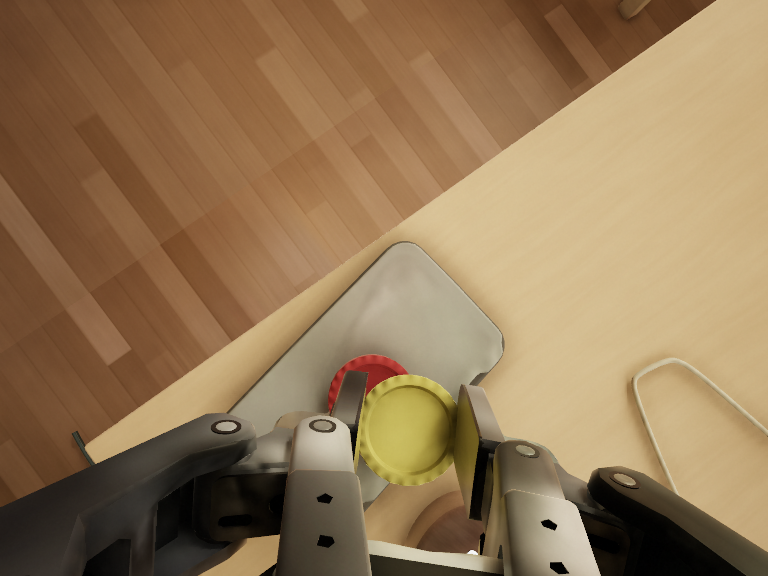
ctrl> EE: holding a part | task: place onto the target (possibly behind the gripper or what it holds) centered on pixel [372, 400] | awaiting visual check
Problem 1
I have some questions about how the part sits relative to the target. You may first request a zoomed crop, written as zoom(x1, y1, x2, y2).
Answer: zoom(290, 320, 500, 530)
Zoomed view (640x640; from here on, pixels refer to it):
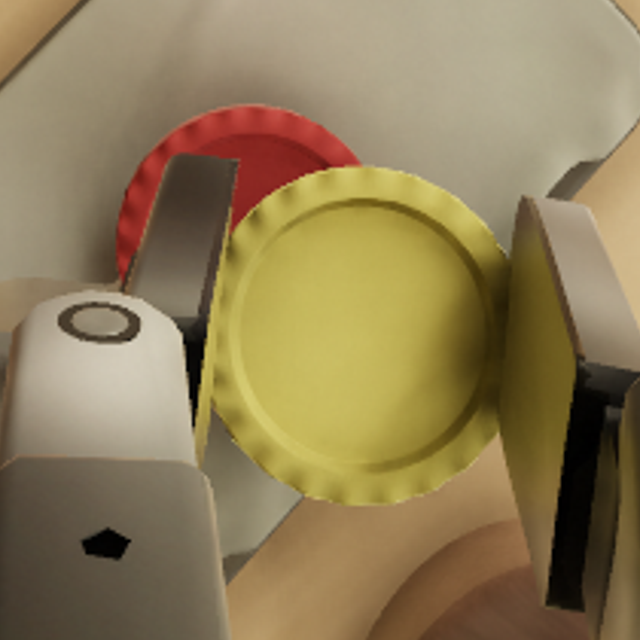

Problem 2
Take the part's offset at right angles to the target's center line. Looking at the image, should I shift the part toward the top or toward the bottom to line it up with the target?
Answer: Shift it toward the top of the image.

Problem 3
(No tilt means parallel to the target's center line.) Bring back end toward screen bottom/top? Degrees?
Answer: Toward screen bottom, 5.6°

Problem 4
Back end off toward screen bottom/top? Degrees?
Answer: Toward screen top, 5.6°

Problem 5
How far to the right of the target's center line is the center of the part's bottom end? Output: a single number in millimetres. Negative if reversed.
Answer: 8.9

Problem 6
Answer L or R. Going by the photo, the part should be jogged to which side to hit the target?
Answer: L
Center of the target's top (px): (252, 244)
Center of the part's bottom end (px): (359, 327)
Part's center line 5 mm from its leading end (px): (362, 332)
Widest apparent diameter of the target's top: 277 px
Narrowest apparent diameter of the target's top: 268 px
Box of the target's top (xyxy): [117, 109, 386, 382]
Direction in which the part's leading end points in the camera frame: [-0.01, 0.17, 0.99]

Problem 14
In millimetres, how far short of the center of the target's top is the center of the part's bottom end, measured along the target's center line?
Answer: Unclear when looking along the axis: about 19 to 38 mm. A look from the side would settle it.
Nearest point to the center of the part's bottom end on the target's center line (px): (272, 283)
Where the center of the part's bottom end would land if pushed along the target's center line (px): (327, 281)
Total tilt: 7.6°
